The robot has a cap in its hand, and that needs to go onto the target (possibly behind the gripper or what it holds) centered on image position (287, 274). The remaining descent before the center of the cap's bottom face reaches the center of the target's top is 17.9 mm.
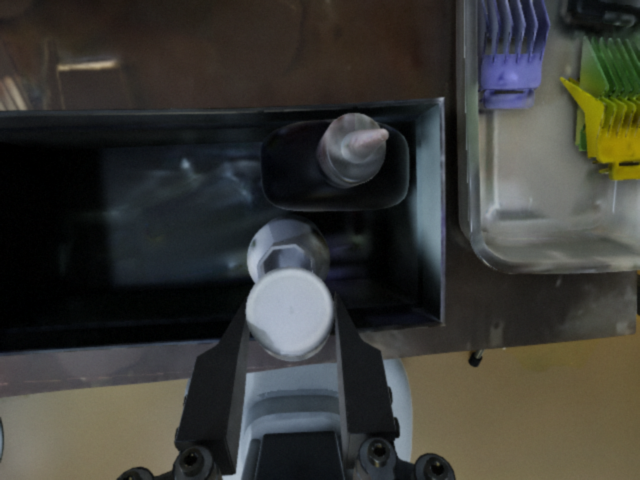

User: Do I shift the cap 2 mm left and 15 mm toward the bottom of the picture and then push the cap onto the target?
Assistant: No. That move goes the wrong way. Swing the cap's rear end 28 degrees toward the bottom of the picture, pivoting on its leading end. Shift the cap 2 mm left and 15 mm toward the top of the picture. Then guide it straight on.

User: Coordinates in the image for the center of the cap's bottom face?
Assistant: (292, 319)

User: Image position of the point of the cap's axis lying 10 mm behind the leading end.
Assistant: (291, 314)

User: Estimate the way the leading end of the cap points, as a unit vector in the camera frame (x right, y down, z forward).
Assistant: [-0.05, 0.36, 0.93]

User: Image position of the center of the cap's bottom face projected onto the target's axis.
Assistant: (286, 283)

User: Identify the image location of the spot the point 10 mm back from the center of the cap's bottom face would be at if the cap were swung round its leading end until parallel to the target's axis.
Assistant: (291, 327)

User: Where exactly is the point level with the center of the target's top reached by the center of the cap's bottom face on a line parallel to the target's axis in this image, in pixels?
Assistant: (292, 306)
